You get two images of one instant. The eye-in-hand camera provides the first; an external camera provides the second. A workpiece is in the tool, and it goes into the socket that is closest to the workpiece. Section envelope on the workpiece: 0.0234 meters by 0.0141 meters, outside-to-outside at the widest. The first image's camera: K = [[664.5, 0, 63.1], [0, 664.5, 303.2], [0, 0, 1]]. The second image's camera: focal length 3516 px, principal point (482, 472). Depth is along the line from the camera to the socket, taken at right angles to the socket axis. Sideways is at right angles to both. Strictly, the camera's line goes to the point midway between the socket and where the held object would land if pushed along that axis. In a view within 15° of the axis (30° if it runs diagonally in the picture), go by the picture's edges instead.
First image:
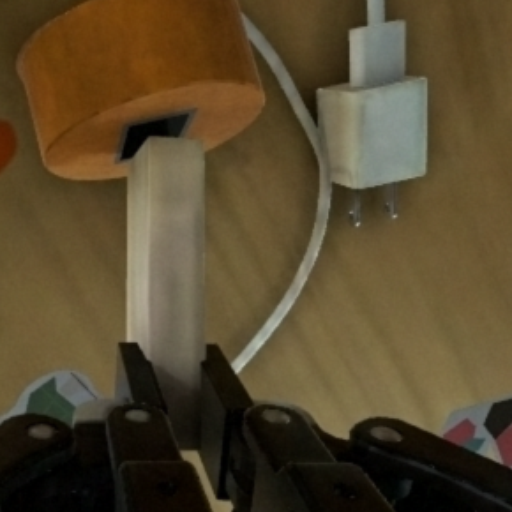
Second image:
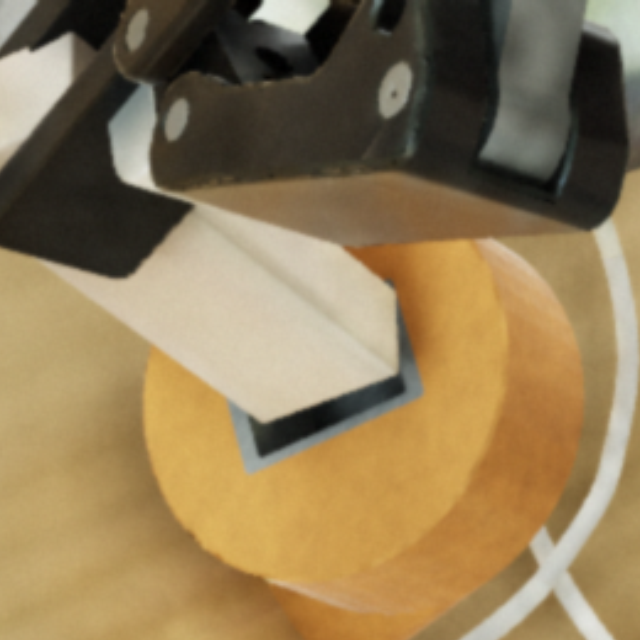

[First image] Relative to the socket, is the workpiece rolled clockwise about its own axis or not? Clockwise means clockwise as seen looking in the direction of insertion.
yes

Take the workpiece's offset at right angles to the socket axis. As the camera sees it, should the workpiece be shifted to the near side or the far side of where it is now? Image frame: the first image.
the far side

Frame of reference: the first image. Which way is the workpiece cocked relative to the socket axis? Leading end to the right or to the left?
right

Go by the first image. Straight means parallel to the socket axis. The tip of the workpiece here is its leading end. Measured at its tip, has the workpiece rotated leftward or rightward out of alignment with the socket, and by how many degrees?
Rightward, 14°

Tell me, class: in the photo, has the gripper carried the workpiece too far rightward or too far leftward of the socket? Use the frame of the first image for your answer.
It has carried it too far rightward.

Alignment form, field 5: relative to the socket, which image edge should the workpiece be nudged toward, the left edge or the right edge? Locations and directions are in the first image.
Left edge

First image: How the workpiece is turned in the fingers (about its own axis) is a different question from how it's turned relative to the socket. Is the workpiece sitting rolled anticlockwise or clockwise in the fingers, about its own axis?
clockwise

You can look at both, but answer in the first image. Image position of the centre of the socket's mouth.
(152, 138)

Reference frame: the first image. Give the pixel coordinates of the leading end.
(163, 151)

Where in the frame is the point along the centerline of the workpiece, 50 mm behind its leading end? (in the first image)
(163, 344)

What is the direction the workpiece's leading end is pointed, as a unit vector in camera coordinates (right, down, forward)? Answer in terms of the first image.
[0.01, -1.00, 0.08]

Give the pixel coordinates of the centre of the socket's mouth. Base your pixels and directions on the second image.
(318, 376)

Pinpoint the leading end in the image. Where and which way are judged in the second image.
(329, 358)

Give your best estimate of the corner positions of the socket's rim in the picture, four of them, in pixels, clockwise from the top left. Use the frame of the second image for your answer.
(233, 362), (379, 294), (406, 392), (259, 459)

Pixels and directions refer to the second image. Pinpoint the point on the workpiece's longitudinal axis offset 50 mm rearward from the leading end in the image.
(117, 194)

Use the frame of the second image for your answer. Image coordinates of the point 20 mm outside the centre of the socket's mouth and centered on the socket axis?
(249, 343)

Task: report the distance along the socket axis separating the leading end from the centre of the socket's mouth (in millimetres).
5.8 mm

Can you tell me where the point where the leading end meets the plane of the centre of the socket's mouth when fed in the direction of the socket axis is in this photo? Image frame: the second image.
(349, 368)

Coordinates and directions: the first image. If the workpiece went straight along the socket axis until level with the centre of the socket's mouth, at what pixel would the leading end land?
(158, 130)
